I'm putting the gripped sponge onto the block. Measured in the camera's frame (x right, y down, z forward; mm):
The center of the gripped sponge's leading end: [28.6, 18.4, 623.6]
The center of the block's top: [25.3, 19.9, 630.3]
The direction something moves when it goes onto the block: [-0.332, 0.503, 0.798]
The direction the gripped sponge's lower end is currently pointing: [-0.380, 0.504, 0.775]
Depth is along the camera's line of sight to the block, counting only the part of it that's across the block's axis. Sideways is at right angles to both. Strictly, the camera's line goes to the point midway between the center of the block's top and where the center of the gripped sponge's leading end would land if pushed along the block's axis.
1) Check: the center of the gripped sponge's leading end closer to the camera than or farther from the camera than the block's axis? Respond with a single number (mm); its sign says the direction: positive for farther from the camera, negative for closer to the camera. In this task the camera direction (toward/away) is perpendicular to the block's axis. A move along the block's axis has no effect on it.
-1
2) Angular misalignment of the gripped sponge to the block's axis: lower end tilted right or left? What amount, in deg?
Left, 2 deg
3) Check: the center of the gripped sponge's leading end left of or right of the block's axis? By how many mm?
Right, 2 mm
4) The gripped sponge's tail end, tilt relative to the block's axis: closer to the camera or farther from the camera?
Farther
